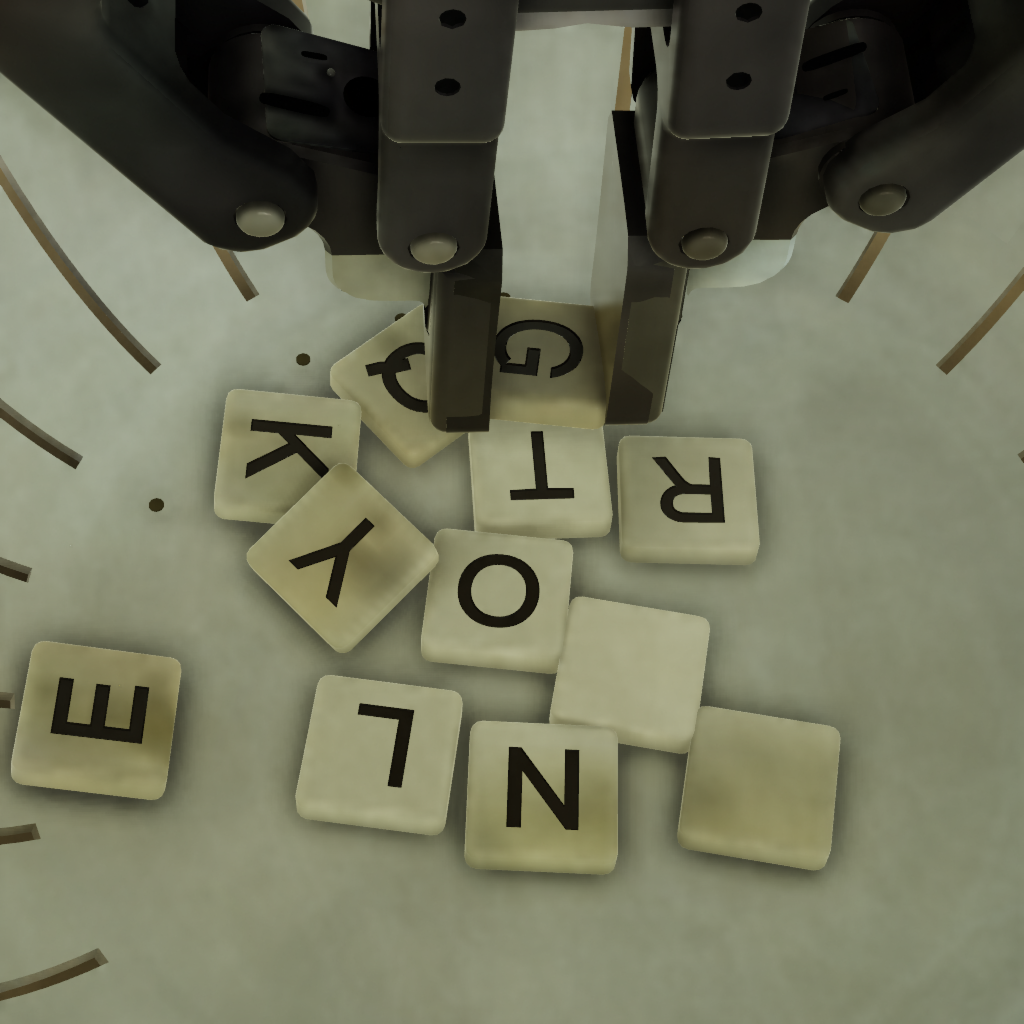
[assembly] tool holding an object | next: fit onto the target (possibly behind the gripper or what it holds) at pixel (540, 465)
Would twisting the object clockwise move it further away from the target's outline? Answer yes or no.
Yes
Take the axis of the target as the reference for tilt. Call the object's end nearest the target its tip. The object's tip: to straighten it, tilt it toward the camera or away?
Away, by 8°.
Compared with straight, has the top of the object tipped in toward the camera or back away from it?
It has tipped 8 degrees back away from the camera.
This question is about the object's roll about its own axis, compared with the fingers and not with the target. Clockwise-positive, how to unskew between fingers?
-10°
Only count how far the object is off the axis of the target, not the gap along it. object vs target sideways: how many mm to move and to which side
1.5 mm, right
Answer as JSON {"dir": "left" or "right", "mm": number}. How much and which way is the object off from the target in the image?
{"dir": "left", "mm": 1.5}
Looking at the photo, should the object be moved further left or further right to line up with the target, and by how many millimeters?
Further right, 1.5 mm
